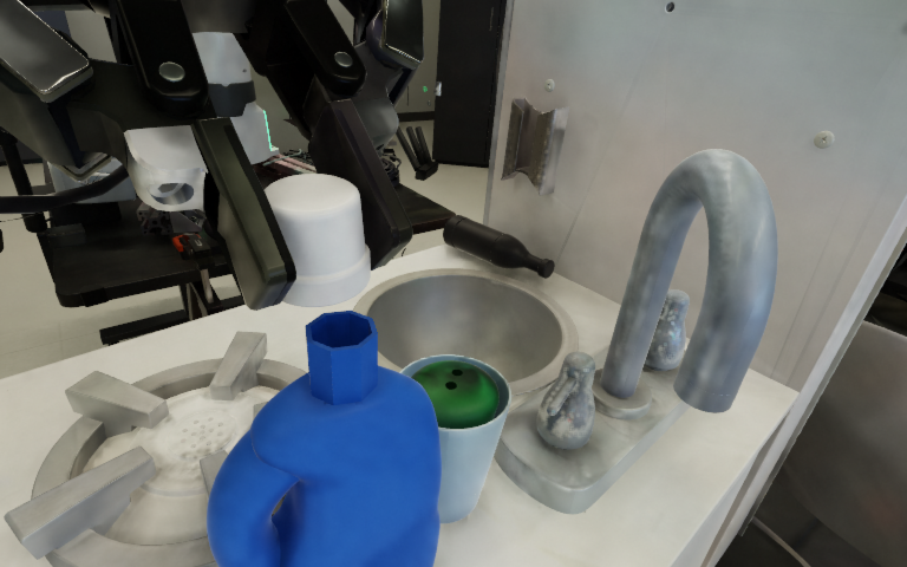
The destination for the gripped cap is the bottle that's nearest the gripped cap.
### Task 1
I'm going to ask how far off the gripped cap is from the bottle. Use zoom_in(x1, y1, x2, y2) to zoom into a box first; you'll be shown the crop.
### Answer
zoom_in(120, 150, 440, 470)
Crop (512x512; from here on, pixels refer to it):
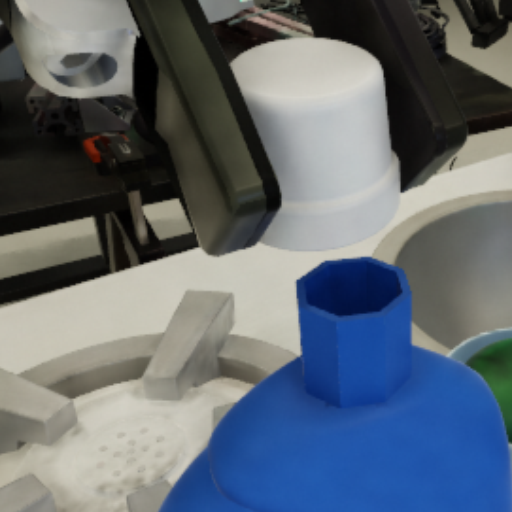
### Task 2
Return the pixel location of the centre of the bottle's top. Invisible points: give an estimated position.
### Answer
x=353, y=287
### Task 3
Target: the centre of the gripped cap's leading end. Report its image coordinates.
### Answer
x=317, y=202
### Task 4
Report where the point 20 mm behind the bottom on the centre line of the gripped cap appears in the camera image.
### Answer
x=306, y=85
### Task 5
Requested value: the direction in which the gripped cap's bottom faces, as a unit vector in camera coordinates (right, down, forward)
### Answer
[-0.08, 0.81, 0.58]
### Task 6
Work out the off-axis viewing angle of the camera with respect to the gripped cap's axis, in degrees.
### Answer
55 deg
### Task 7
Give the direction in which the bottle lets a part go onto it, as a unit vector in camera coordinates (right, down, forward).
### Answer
[-0.08, 0.87, 0.48]
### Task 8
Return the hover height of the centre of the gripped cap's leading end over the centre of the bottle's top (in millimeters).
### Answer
19.7 mm
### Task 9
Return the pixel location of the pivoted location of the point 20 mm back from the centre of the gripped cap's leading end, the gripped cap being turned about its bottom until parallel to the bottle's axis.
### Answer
x=310, y=79
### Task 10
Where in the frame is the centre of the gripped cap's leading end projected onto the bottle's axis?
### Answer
x=349, y=186
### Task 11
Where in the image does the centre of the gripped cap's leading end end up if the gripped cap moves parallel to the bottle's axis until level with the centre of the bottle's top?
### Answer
x=323, y=305
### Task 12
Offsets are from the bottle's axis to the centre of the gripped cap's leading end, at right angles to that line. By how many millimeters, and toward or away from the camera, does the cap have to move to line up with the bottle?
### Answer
4.8 mm away from the camera.
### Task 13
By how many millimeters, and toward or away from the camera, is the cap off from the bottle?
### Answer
4.8 mm toward the camera.
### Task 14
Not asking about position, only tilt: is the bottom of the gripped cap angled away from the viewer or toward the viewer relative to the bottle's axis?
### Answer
away
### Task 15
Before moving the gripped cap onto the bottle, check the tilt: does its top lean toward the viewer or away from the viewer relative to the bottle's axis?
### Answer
toward
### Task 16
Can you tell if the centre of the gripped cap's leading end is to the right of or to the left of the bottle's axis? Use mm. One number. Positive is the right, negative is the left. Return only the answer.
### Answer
-5.0
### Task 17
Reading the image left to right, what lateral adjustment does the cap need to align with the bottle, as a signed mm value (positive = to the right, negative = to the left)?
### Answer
+5.0 mm
